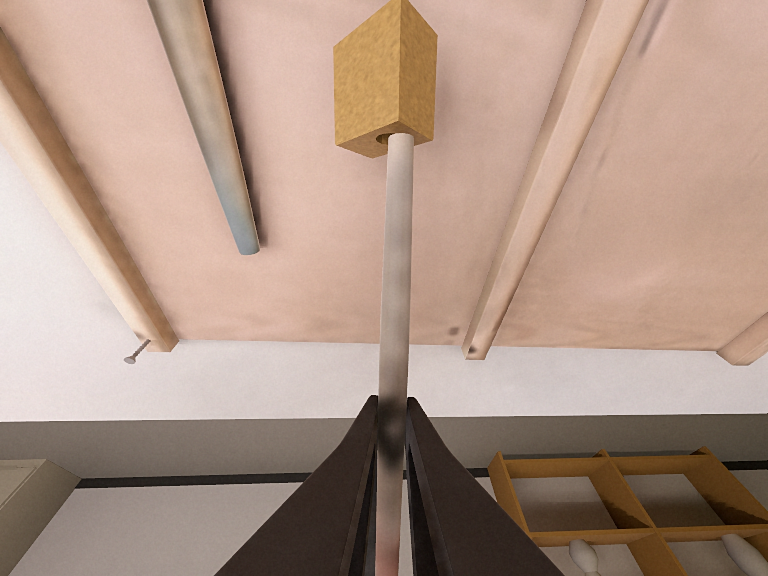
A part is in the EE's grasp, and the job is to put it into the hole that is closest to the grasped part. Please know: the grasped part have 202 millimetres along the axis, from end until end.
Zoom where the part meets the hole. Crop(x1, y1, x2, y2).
crop(320, 60, 480, 220)
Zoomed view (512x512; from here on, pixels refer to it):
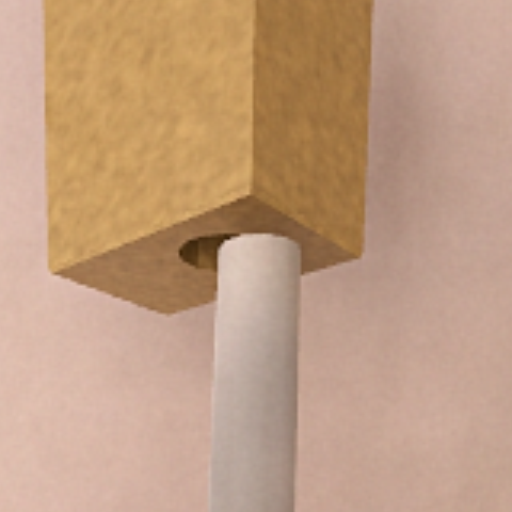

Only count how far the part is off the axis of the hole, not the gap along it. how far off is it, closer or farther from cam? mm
closer, 8.6 mm

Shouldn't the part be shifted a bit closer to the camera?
No

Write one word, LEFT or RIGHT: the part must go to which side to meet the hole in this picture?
LEFT

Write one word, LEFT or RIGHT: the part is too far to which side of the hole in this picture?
RIGHT
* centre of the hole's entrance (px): (223, 253)
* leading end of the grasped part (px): (260, 250)
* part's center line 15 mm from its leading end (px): (254, 412)
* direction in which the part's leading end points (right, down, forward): [0.02, -0.98, -0.18]
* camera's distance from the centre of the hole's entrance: 10.2 cm
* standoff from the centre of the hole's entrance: 3.0 mm
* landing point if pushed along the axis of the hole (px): (260, 217)
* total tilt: 1°
